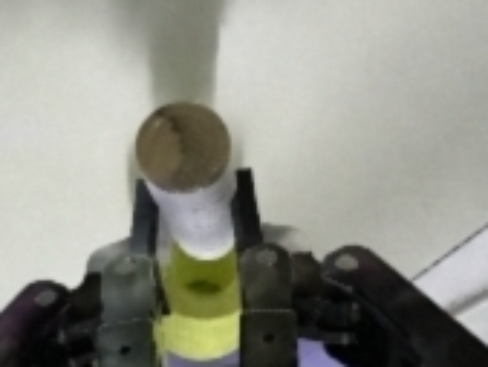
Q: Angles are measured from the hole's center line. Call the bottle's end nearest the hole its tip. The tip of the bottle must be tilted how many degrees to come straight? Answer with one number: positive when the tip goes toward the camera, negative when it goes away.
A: +18°
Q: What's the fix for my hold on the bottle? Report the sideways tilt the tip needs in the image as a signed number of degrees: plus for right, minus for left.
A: -5°
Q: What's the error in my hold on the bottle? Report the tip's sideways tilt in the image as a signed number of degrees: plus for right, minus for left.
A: 5°
